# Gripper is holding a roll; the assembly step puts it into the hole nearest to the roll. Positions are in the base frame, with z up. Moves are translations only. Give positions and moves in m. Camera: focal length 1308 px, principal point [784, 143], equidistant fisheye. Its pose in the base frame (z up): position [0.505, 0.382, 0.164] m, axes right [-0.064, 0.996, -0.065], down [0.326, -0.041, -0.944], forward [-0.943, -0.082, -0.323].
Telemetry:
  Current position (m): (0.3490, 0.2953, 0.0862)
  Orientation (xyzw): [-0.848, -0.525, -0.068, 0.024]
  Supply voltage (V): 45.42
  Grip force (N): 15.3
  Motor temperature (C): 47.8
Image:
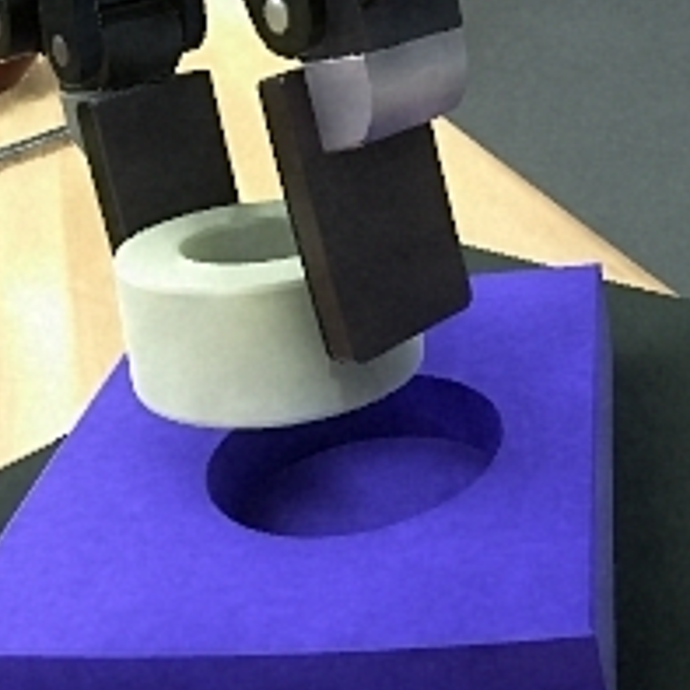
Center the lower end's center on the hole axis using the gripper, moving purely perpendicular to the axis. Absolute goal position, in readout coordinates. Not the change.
(0.3482, 0.3038, 0.0862)

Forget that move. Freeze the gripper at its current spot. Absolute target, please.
(0.3490, 0.2953, 0.0862)
